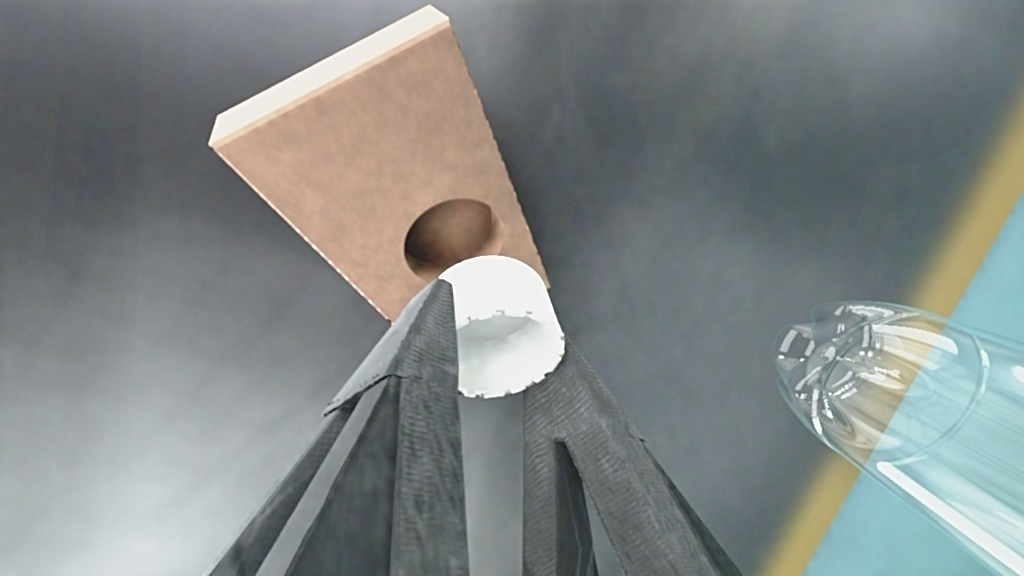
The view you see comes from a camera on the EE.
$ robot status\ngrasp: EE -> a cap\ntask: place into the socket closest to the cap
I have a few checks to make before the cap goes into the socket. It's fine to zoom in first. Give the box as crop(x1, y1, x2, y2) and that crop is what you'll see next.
crop(380, 140, 710, 470)
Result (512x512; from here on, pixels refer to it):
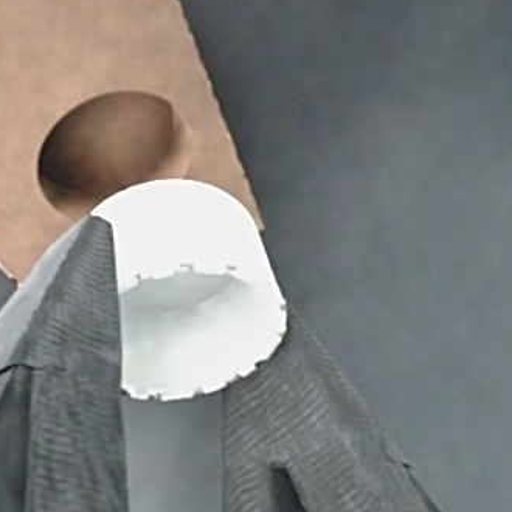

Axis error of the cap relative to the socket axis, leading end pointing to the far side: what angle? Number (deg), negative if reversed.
4

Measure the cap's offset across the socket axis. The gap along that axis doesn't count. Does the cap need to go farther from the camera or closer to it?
Farther from the camera, by 1.9 mm.

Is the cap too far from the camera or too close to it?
Too close to the camera, by 1.9 mm.

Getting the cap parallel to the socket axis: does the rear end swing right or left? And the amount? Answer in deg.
12° right

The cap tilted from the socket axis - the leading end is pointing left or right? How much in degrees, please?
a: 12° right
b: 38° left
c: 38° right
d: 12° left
a

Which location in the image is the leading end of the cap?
[165, 249]

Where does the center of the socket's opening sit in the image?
[118, 162]

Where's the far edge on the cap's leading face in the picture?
[190, 302]

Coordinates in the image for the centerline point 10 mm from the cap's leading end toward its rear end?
[173, 295]

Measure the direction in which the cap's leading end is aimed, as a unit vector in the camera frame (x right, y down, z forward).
[-0.17, -0.68, 0.71]

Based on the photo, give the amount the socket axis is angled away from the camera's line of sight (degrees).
39

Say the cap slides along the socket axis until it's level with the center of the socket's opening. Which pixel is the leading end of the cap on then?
[116, 154]
